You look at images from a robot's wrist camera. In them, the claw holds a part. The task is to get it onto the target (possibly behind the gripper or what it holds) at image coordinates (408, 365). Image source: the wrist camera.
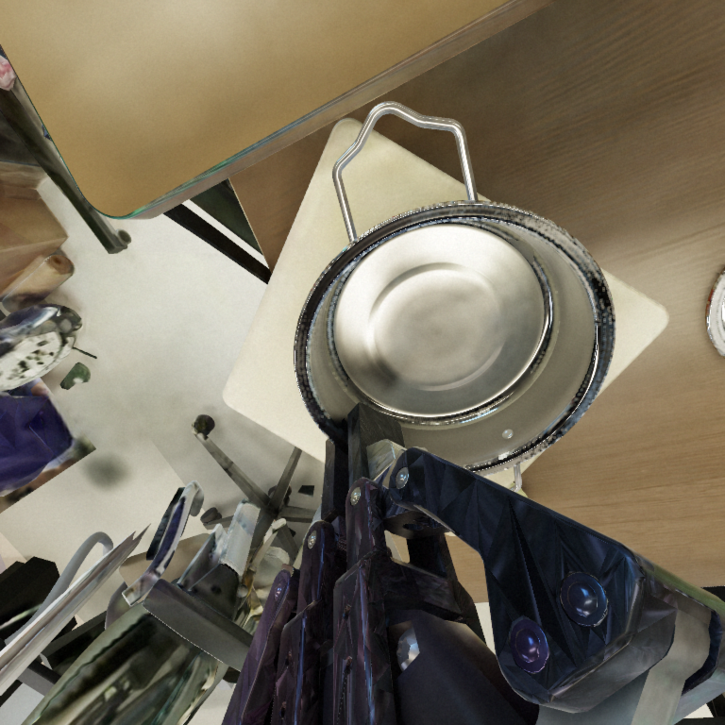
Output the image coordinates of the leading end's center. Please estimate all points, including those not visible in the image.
(436, 331)
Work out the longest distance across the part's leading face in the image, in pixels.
225
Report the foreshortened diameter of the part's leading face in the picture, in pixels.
199
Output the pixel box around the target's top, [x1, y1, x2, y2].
[217, 108, 680, 542]
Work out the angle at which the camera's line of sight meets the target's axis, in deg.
23
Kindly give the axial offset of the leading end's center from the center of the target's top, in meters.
0.0184
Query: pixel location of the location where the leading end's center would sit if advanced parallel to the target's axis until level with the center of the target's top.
(437, 319)
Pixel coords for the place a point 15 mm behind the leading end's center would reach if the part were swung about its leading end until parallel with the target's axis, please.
(435, 344)
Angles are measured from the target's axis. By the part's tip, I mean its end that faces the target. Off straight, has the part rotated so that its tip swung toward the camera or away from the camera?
Toward the camera
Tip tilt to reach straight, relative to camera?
6° away from the camera.
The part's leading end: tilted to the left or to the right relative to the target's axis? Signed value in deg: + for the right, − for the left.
-11
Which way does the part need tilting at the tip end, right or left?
Right
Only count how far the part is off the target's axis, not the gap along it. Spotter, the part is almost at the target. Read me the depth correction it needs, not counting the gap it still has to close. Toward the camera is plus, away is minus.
-23.8 mm
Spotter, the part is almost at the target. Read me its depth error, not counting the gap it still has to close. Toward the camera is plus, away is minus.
+23.8 mm
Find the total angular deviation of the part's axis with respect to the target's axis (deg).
12
